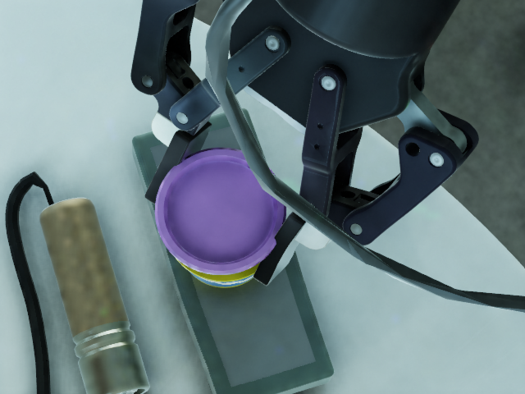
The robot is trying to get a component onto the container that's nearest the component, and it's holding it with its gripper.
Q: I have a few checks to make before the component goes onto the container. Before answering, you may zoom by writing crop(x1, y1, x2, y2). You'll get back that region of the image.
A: crop(90, 120, 350, 380)
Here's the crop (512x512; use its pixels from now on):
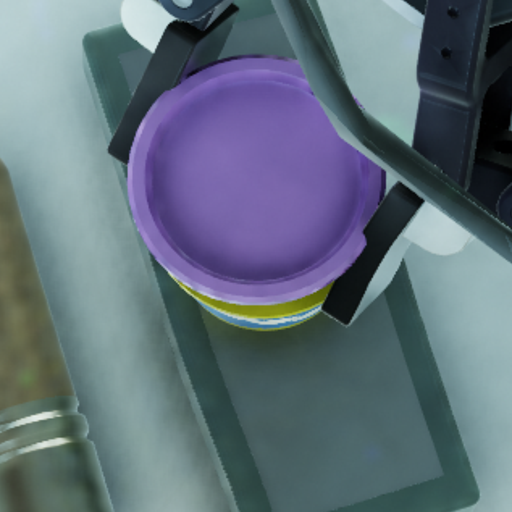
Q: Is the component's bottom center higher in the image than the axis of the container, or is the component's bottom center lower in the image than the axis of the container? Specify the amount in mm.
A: lower, 0.1 mm
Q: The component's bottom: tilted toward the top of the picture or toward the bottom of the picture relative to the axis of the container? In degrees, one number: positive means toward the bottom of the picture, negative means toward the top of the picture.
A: -3
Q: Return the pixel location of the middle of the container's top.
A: (263, 204)
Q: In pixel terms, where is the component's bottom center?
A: (257, 181)
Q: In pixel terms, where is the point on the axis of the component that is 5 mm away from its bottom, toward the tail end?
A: (257, 176)
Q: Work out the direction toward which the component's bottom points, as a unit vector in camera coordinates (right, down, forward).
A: [-0.02, 0.20, 0.98]
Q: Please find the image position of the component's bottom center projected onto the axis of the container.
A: (263, 181)
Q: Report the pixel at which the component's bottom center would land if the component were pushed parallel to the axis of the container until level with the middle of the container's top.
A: (257, 204)
